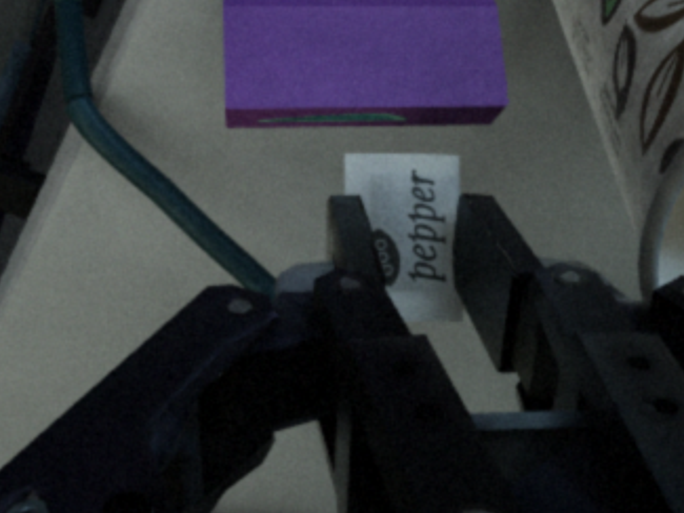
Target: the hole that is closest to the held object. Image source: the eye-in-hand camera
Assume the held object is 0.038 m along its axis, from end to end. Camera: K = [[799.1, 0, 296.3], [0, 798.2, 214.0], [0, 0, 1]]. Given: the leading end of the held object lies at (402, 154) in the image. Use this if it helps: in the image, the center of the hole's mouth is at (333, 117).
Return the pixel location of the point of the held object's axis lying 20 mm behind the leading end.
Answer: (404, 240)
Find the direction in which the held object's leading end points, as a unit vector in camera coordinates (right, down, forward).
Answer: [0.00, -0.99, 0.14]
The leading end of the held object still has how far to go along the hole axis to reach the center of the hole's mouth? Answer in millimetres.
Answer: 6.4 mm
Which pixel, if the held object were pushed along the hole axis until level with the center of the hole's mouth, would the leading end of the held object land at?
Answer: (400, 128)
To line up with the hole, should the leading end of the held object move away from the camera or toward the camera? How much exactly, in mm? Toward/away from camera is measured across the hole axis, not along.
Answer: 9.9 mm toward
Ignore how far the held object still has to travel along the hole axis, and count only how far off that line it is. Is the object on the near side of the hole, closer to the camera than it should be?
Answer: No
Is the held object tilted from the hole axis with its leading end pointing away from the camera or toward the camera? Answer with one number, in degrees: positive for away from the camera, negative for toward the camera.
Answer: -6
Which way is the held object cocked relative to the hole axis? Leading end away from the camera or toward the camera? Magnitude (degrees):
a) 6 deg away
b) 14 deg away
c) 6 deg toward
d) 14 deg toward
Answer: c
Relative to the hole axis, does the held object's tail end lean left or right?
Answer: left
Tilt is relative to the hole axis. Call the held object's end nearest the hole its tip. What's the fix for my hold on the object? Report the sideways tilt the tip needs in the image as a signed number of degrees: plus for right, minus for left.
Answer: -3°
